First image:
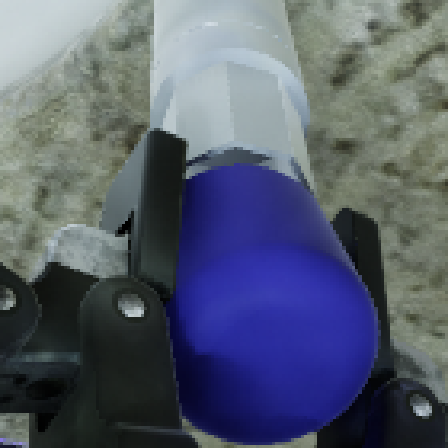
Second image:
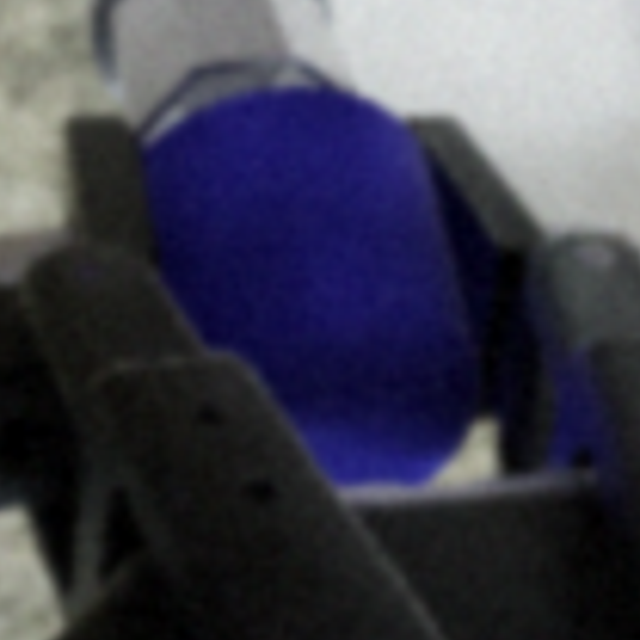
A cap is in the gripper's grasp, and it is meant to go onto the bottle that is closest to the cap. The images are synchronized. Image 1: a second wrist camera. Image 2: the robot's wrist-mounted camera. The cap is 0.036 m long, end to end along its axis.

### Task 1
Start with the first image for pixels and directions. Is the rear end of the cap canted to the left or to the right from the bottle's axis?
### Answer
Right

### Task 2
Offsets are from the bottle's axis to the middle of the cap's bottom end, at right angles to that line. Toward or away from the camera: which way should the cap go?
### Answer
Toward the camera

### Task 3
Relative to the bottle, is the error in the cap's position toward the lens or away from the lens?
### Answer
Away from the lens

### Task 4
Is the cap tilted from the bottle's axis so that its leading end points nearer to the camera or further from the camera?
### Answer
Further
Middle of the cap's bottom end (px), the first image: [234, 255]
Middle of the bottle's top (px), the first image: [239, 207]
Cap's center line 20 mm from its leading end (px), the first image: [255, 312]
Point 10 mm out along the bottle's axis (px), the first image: [242, 238]
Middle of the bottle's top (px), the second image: [250, 158]
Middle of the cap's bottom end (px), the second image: [274, 201]
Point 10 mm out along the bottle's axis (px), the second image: [264, 205]
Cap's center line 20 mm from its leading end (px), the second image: [298, 338]
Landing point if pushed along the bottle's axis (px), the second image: [256, 142]
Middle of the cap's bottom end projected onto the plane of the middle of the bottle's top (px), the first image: [231, 215]
